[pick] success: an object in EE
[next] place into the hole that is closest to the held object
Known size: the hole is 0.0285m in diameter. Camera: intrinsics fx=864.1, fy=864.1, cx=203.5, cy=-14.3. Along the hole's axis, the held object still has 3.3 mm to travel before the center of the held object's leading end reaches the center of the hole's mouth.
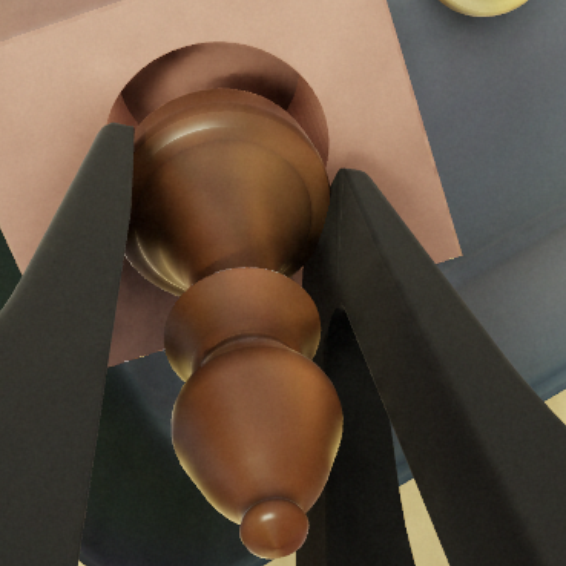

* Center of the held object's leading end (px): [216, 175]
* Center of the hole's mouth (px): [216, 148]
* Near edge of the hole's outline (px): [206, 42]
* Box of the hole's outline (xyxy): [103, 41, 329, 248]
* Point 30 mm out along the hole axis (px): [231, 293]
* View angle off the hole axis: 26°
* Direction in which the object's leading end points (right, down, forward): [-0.07, -0.30, 0.95]
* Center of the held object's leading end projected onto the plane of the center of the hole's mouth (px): [215, 163]
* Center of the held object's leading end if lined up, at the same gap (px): [217, 160]
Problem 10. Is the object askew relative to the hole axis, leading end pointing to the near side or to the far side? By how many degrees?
Near side, 2°
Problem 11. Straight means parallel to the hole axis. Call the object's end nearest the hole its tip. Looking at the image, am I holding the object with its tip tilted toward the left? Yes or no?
Yes
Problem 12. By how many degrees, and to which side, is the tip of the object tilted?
2° to the left
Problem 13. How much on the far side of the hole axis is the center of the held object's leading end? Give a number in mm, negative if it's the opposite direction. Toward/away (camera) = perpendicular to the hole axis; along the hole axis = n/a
2.0
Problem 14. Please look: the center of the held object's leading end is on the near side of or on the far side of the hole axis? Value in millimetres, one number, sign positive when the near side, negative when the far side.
-2.0
